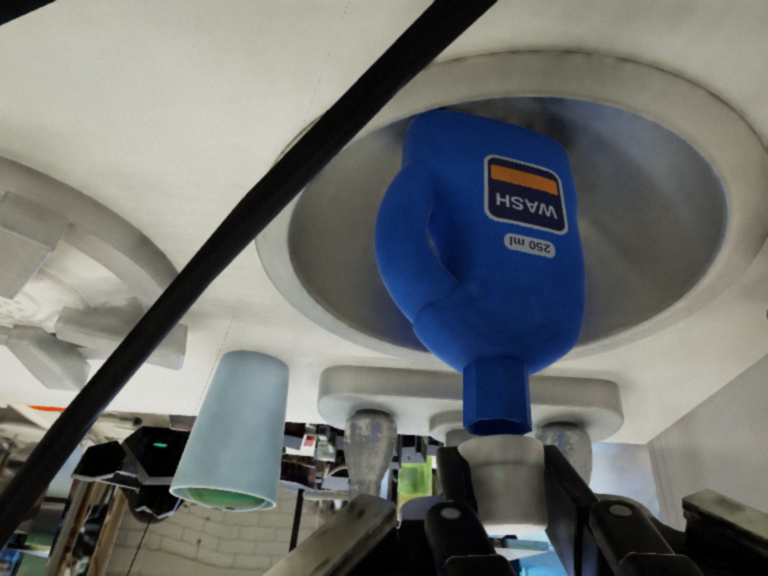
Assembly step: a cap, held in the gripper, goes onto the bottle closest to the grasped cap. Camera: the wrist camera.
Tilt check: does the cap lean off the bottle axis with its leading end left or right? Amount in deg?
left, 4.1 deg
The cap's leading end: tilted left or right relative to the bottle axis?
left
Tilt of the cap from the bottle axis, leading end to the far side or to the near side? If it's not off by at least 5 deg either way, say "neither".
neither
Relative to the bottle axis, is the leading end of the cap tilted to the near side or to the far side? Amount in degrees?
near side, 0.9 deg
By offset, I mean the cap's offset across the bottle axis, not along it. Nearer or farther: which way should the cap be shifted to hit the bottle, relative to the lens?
Nearer
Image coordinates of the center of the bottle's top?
(497, 428)
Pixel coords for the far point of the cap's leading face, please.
(499, 458)
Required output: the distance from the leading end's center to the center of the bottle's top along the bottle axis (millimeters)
3.6 mm
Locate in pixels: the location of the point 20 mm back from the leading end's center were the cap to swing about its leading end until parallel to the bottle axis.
(502, 518)
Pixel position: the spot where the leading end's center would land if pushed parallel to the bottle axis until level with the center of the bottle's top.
(498, 435)
